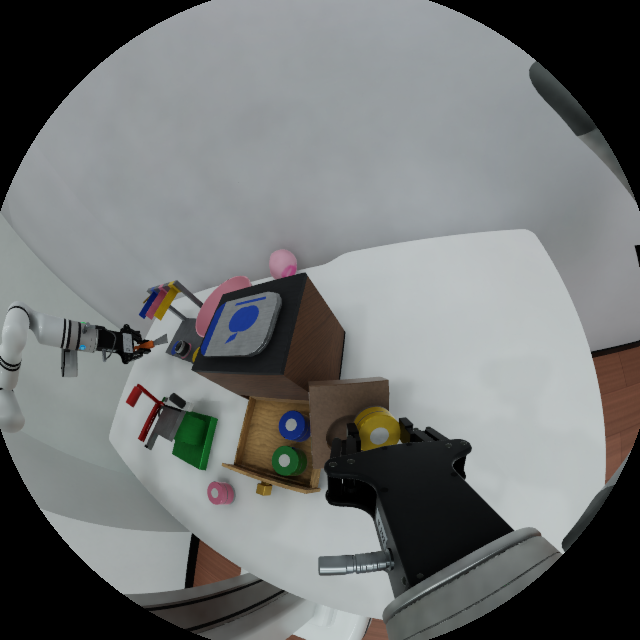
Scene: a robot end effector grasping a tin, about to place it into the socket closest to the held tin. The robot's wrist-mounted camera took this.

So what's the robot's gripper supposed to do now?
Tilt the tin's tail end 5° right and 3° up in the image, pivoting on its leading end. Move the tin 21.1 mm left and 12.4 mm down in the image. Then guide it straight in.
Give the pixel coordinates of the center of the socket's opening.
(349, 436)
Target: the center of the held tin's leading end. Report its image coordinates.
(372, 424)
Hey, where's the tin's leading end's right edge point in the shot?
(392, 422)
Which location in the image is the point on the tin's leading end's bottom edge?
(371, 441)
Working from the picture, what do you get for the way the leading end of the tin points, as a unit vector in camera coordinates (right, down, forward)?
[0.01, 0.05, 1.00]
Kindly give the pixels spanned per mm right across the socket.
1.0
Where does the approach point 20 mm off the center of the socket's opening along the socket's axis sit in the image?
(354, 445)
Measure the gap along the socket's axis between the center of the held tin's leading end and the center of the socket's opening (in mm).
3.9
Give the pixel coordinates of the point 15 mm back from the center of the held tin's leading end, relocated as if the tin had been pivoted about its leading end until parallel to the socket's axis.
(377, 429)
